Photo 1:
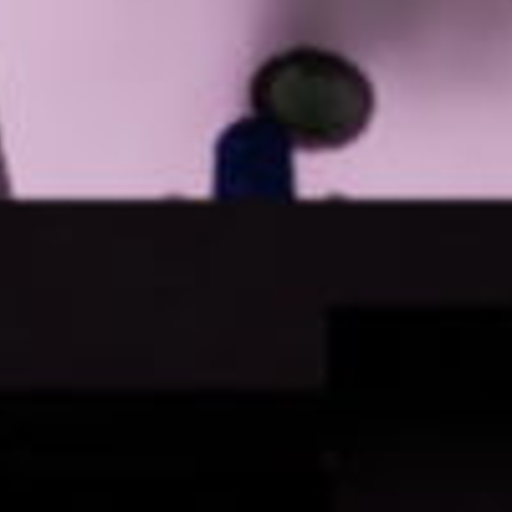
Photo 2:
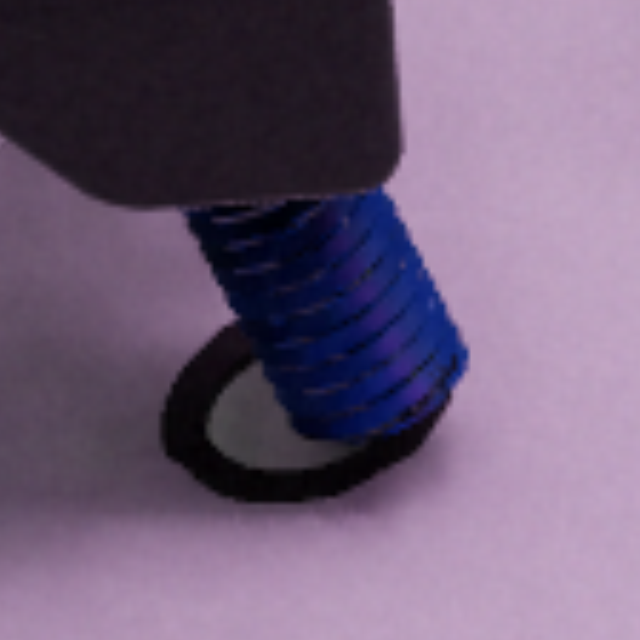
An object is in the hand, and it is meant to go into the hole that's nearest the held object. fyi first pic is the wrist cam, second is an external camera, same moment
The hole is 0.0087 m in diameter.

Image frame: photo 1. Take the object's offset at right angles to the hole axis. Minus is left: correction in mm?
4.6 mm
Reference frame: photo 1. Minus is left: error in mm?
-4.6 mm
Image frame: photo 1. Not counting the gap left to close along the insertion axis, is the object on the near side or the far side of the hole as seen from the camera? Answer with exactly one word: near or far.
far
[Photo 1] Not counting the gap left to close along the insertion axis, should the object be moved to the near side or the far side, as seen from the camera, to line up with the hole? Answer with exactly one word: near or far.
near
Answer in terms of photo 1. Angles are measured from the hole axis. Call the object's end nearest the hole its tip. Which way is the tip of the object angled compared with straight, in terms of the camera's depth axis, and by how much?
Away from the camera, 12.1°
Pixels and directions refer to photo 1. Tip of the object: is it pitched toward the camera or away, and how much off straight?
Away, 12.1°
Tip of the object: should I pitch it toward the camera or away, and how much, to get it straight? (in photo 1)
Toward, 12.1°
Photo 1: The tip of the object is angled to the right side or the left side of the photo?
It is angled to the left side.
